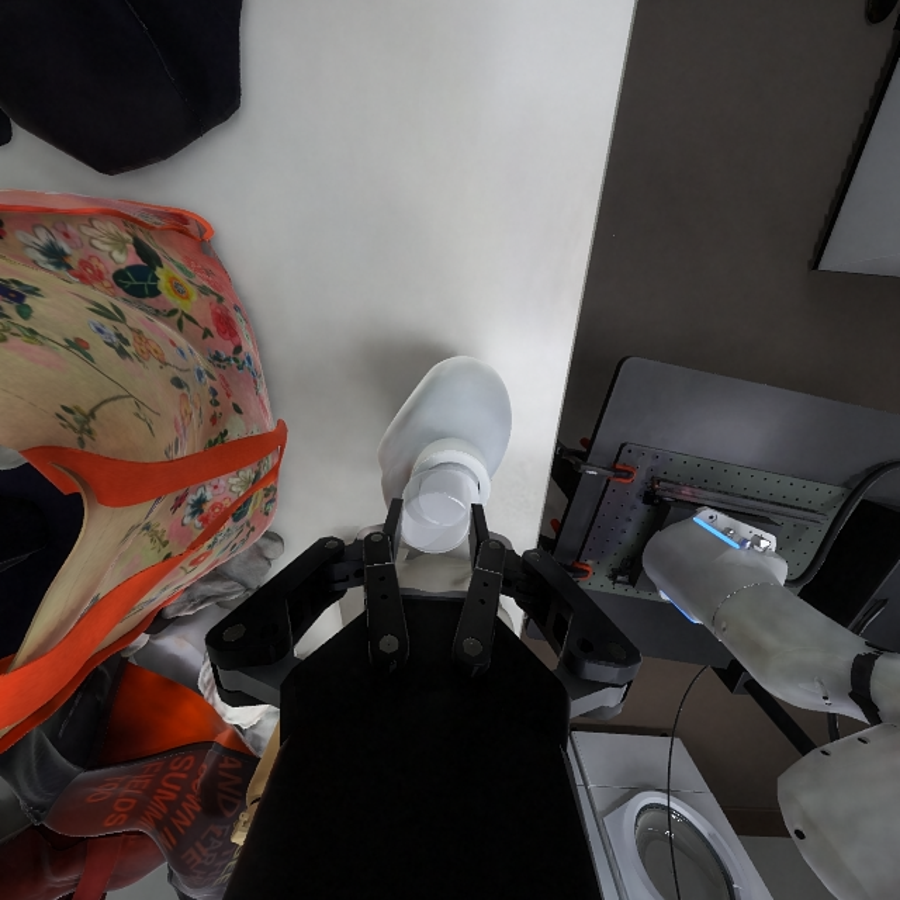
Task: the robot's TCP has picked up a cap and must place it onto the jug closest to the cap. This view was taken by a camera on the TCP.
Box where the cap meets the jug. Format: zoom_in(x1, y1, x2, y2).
zoom_in(340, 390, 510, 560)
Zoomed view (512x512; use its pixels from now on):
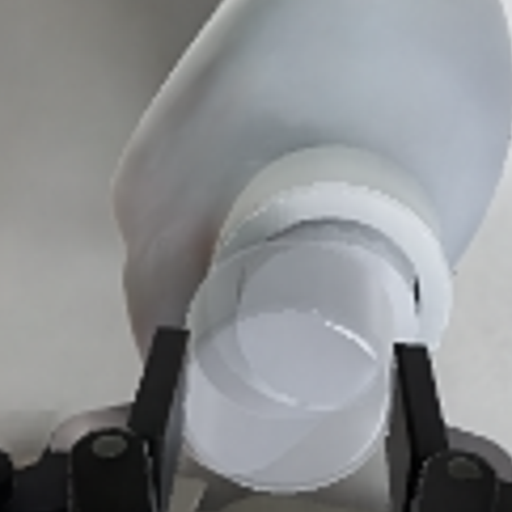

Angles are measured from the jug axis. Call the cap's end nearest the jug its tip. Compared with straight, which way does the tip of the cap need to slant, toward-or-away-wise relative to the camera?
Away from the camera

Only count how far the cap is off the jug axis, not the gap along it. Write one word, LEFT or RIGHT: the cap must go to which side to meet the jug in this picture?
RIGHT

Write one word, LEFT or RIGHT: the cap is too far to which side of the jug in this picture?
LEFT

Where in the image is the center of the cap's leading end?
(290,332)

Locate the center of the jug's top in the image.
(327,326)

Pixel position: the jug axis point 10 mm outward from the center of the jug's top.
(327,348)

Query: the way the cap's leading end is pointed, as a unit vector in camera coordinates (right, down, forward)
[-0.01, -0.39, 0.92]

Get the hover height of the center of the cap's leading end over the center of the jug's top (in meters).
0.0033 m

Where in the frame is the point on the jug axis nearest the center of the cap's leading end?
(327,333)
